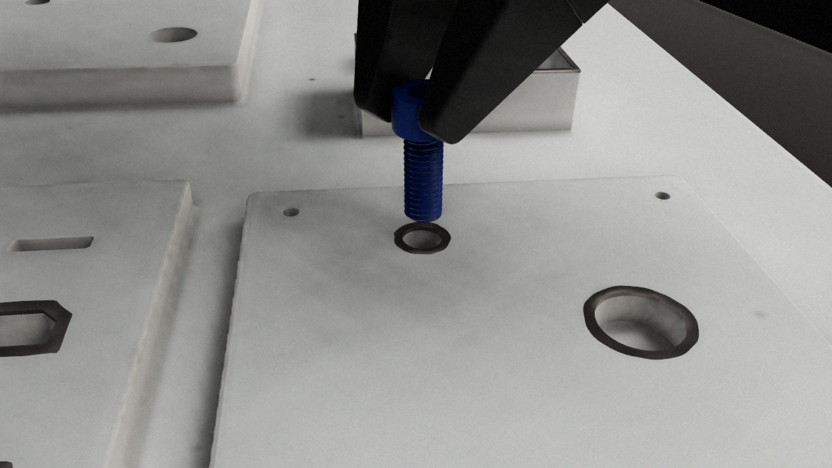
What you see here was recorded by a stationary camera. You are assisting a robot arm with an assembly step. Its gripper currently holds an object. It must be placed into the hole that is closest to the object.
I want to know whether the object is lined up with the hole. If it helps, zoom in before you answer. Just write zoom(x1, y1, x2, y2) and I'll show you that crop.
zoom(340, 110, 530, 300)
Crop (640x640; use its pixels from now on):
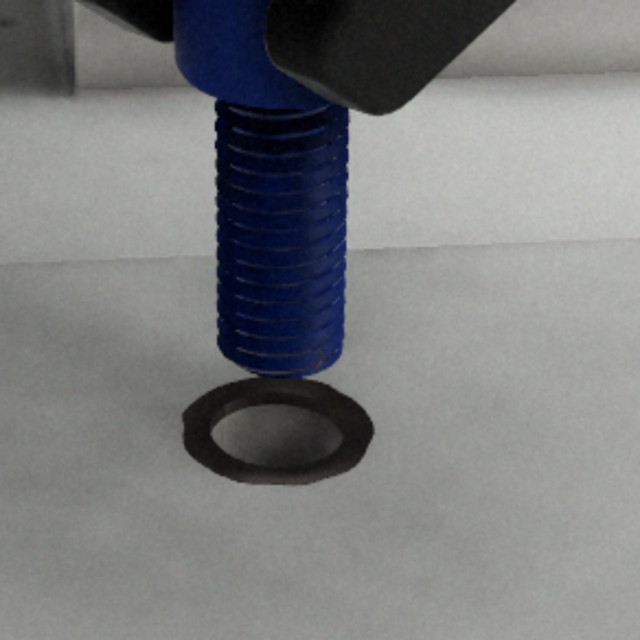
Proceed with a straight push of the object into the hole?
Yes. It's lined up and straight, so push it straight in.
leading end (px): [280, 346]
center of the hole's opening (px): [277, 428]
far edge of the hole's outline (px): [278, 392]
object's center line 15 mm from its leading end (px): [281, 140]
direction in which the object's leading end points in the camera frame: [0.00, 0.82, 0.57]
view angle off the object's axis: 57°
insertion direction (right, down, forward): [-0.02, 0.83, 0.55]
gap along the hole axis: 6.2 mm
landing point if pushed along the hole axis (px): [277, 426]
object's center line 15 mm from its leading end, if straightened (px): [287, 137]
